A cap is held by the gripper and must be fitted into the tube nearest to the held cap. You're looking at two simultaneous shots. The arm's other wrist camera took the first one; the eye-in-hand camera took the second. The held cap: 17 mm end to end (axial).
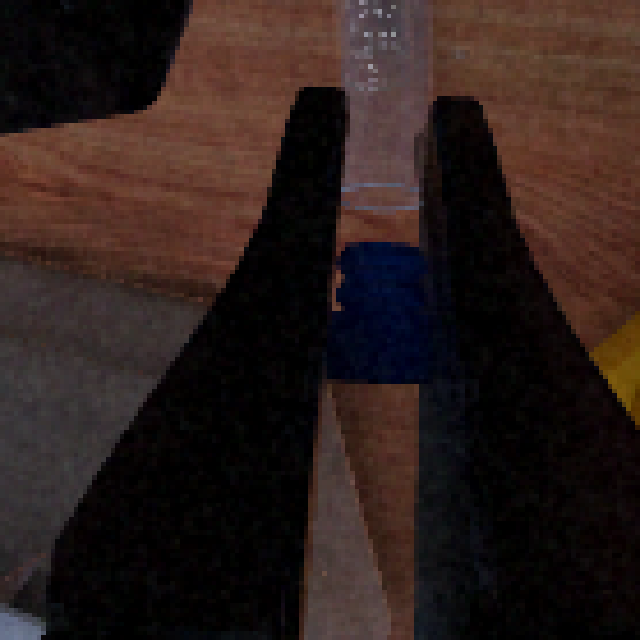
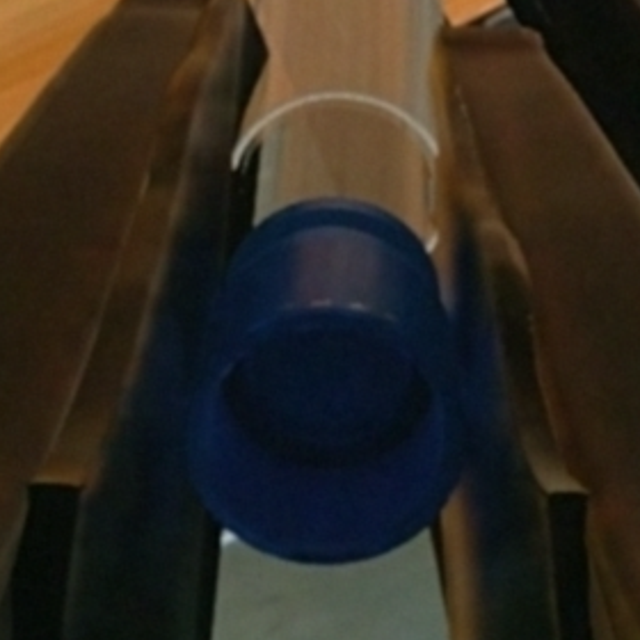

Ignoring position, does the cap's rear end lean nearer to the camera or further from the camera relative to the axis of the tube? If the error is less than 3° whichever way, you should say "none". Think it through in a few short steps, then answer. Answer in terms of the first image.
If it were straight, the cap would be seen about 77° from end-on
It's seen about 83° from end-on
Its rear end leans 83 - 77 = 6° further from the camera, so its leading end points nearer to the camera
Final answer: further
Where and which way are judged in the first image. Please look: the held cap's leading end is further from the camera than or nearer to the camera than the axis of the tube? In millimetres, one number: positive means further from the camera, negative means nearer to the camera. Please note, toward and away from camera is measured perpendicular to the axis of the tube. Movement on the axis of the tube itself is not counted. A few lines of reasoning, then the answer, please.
The first image: leading end at (382,247), tube at (382,199)
The second image: leading end at (333,284), tube at (338,194)
Let g be the gap along the axis, d the offset away from the first image's camera, and s the offset to the right in the first image
s ≈ 0.2 mm
In the first image it looks 6.0 mm out along the axis: 0.96 g + 0.26 d = 6.0
In the second image it looks 4.6 mm out along the axis: 0.48 g - 0.88 d + 0.08 s = 4.6
Solving: g = 6.7 mm, d = -1.6 mm
Final answer: -1.6
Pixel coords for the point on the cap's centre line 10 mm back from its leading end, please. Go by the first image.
(379,327)
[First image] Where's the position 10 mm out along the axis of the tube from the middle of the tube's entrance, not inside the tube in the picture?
(380,276)
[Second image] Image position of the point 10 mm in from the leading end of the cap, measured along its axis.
(328,373)
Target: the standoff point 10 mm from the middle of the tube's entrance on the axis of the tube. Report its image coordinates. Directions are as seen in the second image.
(332,290)
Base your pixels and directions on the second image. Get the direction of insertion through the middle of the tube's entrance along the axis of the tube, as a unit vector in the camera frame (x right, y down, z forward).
[0.01, -0.35, 0.94]
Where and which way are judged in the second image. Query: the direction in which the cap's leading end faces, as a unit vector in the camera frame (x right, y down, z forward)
[0.00, -0.25, 0.97]
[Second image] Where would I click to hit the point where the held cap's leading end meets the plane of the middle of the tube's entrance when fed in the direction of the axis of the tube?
(336,221)
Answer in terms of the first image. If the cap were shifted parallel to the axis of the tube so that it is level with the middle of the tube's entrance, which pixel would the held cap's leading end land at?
(383,195)
